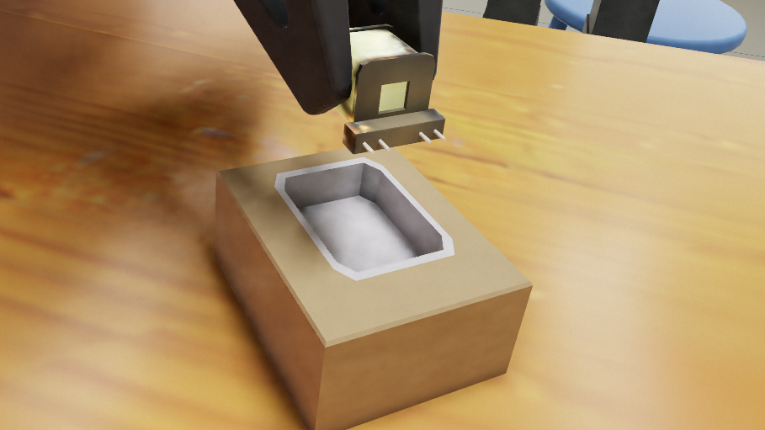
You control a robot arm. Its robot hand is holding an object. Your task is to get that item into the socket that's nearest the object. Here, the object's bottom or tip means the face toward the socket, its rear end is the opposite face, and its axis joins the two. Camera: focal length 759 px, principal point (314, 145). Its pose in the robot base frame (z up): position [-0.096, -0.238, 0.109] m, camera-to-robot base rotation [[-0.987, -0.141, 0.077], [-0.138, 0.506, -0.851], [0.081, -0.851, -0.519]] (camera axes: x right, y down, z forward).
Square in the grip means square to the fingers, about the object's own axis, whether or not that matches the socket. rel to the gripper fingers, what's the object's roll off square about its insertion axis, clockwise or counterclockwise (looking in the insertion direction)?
clockwise

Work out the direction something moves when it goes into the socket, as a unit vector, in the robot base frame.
[0.00, 0.00, -1.00]

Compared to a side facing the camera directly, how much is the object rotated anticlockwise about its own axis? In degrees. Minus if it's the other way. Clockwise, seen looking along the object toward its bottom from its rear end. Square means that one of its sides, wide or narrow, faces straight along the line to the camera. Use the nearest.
31

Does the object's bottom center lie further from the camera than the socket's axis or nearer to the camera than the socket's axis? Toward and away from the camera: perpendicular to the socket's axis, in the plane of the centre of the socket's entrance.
Nearer

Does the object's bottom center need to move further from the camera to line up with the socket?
Yes

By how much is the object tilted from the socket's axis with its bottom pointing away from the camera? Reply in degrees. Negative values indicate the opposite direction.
-1

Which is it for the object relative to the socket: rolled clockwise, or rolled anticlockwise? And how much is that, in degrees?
1° clockwise

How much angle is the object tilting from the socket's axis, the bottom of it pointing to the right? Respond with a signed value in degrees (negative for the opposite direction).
1

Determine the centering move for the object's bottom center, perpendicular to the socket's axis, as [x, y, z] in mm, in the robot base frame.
[-0.5, -3.9, 0.0]

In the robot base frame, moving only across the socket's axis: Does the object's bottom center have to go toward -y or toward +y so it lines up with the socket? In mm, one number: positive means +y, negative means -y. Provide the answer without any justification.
-3.9

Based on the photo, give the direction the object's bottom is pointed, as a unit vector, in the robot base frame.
[-0.02, 0.01, -1.00]
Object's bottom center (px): (370, 118)
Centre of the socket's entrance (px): (360, 211)
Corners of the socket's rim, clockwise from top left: (276, 179), (371, 161), (452, 247), (346, 275)
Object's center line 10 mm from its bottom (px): (376, 65)
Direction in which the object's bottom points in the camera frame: [-0.07, 0.86, 0.51]
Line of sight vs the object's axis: 62°
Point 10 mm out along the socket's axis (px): (366, 168)
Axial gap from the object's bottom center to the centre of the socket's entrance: 22.7 mm
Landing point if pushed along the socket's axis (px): (355, 223)
